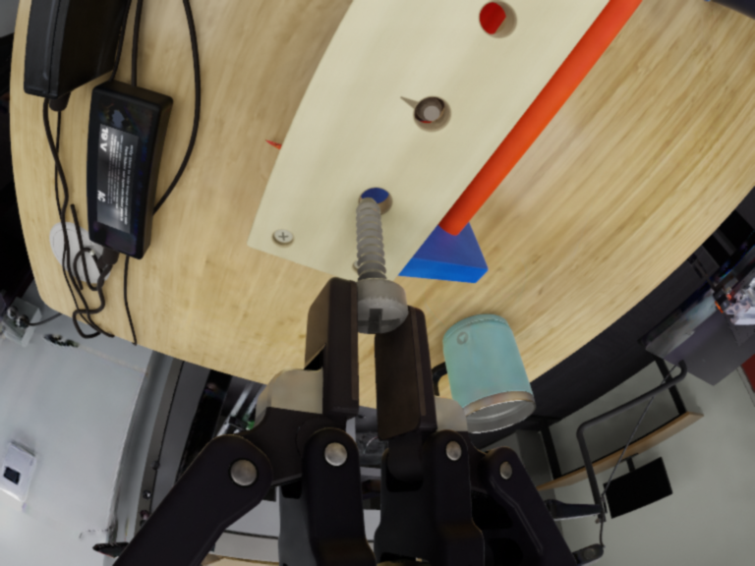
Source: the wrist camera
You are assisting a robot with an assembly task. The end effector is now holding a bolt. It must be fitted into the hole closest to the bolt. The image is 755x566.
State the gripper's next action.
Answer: Swing the bolt's back end 10 degrees toward the viewer, pivoting on its leading end. Move the bolt 3 mm to the right and 2 mm away from the viewer. Then guide it straight in.
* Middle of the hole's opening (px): [375, 202]
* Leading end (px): [367, 202]
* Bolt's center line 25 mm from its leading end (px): [370, 254]
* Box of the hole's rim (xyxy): [359, 188, 391, 215]
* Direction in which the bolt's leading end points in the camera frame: [-0.06, -0.82, 0.57]
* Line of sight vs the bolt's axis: 42 degrees
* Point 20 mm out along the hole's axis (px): [378, 233]
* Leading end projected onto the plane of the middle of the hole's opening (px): [367, 199]
